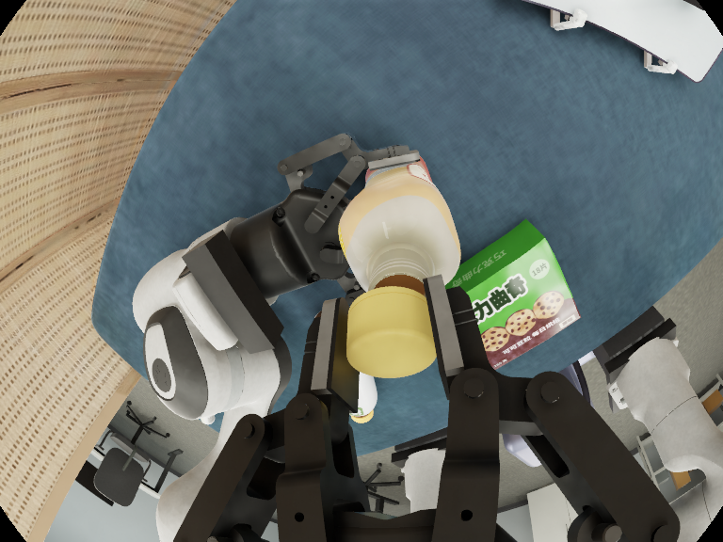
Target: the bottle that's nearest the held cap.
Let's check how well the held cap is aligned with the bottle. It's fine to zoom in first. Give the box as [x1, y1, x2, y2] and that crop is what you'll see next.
[290, 240, 440, 390]
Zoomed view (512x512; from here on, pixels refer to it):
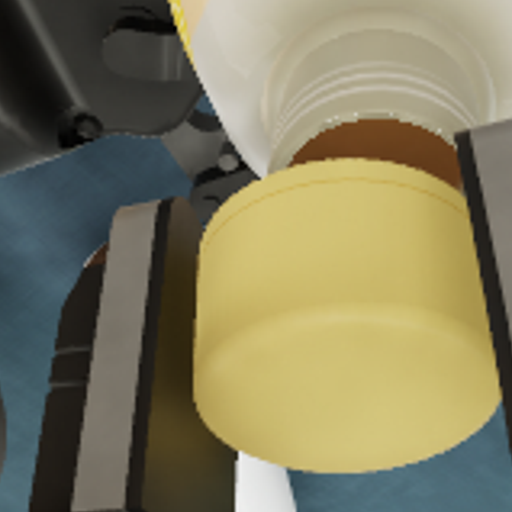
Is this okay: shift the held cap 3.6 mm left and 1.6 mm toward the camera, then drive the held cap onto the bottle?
No. That move goes the wrong way. Swing the held cap's tail end 4 deg left and 12 deg toward the camera, pivoting on its leading end. Move the held cap 3.6 mm right and 1.6 mm toward the camera. Then push it straight on.
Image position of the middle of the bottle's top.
[377, 206]
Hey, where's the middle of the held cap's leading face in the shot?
[343, 257]
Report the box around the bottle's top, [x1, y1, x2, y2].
[263, 106, 492, 294]
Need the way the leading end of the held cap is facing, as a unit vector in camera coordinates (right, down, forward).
[0.02, -0.67, 0.74]
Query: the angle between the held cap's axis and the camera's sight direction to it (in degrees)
51 deg
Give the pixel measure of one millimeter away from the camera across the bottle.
7.3
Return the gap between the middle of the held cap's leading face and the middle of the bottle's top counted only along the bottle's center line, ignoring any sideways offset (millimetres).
7.4 mm
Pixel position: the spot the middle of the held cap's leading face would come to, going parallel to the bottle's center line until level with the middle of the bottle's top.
[345, 217]
